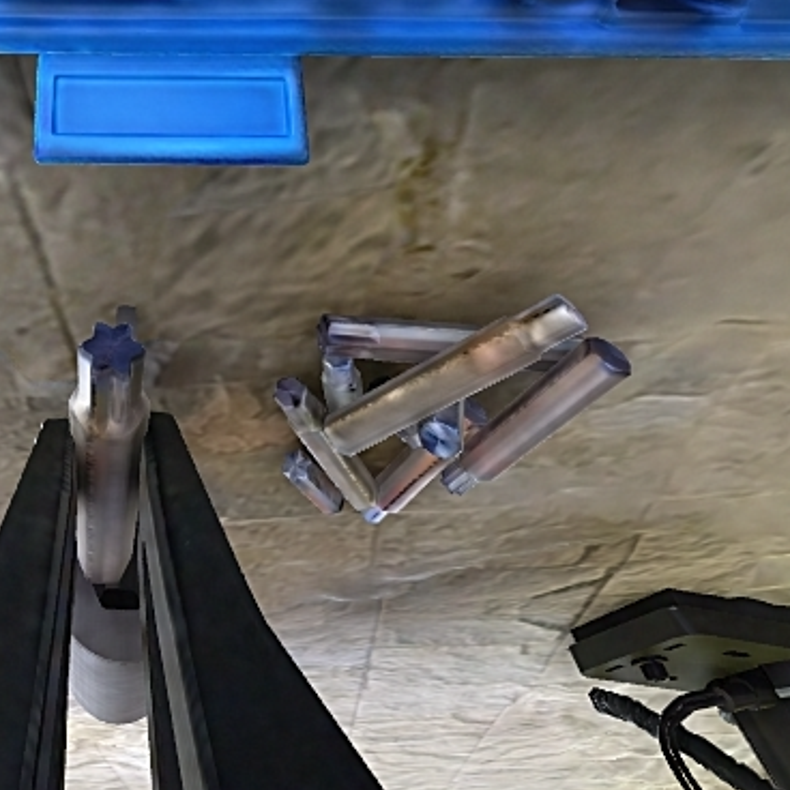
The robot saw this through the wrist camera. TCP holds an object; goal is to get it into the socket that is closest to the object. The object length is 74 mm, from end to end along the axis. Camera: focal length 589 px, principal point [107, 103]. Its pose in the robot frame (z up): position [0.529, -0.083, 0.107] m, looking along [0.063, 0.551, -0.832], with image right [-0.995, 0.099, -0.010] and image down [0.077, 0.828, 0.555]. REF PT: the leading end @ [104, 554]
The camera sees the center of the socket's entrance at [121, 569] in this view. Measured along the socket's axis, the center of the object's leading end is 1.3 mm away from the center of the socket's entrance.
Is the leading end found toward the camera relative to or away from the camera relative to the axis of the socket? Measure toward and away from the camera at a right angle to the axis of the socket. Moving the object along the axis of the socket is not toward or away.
away

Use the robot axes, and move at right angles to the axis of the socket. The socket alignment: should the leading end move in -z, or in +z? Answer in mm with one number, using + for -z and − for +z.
-2.0

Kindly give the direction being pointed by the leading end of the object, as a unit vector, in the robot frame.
[0.12, 0.99, -0.06]

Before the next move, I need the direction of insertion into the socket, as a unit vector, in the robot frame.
[0.10, 0.99, 0.00]

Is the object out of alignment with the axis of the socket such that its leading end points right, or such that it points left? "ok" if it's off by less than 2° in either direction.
ok

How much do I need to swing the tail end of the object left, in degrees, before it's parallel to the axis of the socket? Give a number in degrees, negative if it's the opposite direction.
1

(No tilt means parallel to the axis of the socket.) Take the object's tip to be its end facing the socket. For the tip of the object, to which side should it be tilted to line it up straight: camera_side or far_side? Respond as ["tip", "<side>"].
["tip", "camera_side"]

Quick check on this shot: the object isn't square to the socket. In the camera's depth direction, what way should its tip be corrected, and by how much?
Toward the camera, 3°

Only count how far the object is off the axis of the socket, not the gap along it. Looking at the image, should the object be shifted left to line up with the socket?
No

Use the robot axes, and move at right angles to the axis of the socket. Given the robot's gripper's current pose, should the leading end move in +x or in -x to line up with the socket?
-x
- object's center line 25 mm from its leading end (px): [105, 505]
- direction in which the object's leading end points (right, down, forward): [-0.02, 0.80, 0.60]
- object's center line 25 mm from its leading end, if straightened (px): [104, 495]
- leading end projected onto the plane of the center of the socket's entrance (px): [104, 556]
